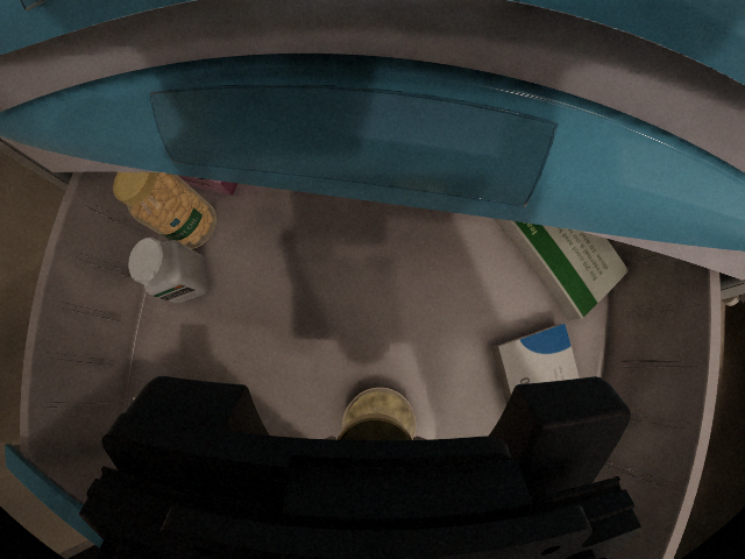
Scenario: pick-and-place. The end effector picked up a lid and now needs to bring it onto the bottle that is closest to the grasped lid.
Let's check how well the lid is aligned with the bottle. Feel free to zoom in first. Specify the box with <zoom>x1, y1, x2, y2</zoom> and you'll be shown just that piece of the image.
<zoom>320, 370, 440, 490</zoom>
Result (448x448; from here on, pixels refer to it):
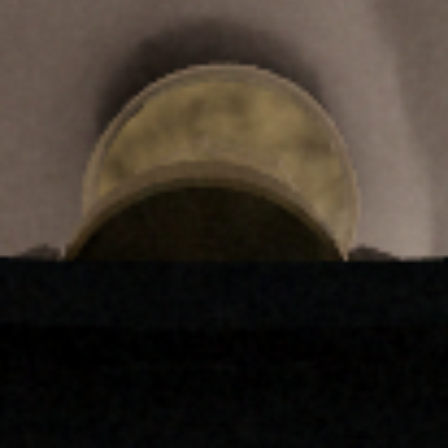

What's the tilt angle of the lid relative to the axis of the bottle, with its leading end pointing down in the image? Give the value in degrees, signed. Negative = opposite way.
-3
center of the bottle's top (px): [214, 240]
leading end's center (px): [202, 296]
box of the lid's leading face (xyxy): [57, 160, 346, 423]
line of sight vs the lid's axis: 19 degrees
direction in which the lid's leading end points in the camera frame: [-0.01, 0.16, 0.99]
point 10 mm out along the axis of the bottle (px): [211, 254]
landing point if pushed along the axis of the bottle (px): [213, 237]
